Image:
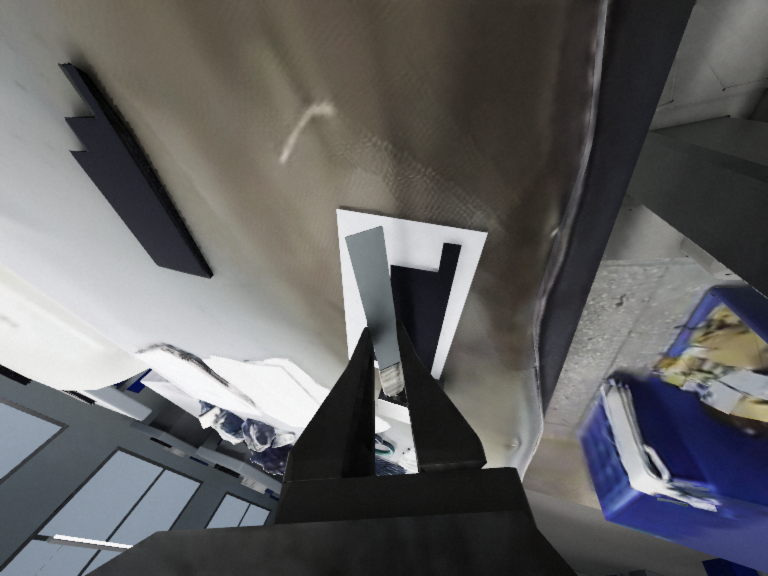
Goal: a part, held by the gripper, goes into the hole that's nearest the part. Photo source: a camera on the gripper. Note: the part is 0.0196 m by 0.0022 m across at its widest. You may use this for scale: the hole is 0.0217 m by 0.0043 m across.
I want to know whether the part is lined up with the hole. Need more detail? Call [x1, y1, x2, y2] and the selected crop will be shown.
[330, 320, 430, 420]
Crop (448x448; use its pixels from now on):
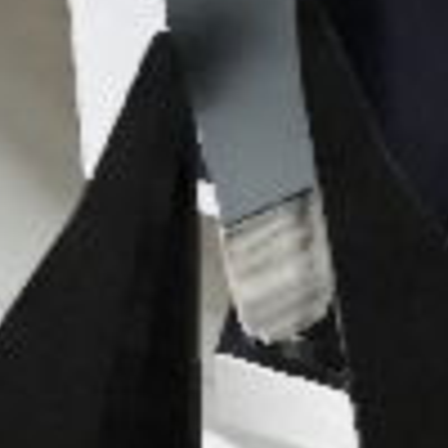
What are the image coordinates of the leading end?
x=295, y=327
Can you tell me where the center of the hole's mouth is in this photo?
x=304, y=350
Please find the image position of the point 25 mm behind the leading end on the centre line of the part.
x=282, y=261
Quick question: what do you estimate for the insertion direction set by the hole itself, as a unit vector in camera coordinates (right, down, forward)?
[0.01, 0.75, 0.66]
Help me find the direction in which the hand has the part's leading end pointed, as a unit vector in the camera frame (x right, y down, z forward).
[0.12, 0.75, 0.65]
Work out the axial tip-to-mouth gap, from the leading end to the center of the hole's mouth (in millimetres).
9.1
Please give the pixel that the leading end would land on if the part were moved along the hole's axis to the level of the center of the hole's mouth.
x=294, y=349
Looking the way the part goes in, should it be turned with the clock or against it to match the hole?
With it
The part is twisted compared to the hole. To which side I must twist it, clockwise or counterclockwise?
Clockwise
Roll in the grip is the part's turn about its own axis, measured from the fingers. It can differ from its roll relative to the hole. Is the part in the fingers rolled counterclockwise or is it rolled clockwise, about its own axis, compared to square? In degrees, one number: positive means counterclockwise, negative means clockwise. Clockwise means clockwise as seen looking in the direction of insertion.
21
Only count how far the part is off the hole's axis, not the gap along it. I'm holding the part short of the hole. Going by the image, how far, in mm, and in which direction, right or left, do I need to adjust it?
2.0 mm, right
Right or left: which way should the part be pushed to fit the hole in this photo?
It should be pushed to the right.
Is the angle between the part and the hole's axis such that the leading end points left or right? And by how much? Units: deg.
7° right
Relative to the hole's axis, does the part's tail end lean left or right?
Left
